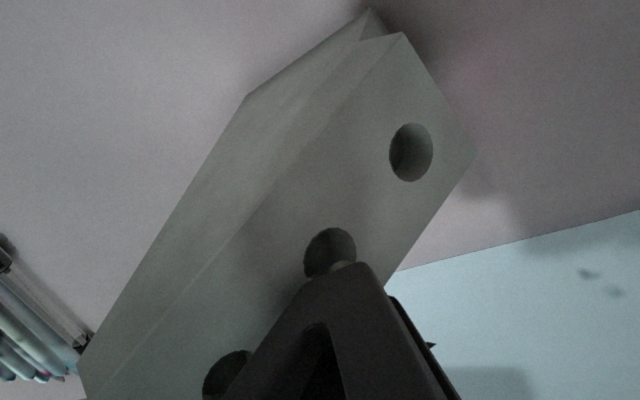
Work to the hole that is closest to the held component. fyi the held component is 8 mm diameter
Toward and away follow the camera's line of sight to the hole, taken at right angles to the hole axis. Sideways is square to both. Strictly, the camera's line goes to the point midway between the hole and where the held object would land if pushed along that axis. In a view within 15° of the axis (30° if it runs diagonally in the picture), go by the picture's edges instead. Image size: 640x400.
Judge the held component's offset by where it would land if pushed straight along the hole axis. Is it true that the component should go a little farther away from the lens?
No
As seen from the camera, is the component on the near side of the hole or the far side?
far
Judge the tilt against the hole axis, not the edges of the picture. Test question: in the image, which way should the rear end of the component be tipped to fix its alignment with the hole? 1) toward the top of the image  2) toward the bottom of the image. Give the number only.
1
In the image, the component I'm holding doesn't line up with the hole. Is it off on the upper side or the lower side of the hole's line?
lower
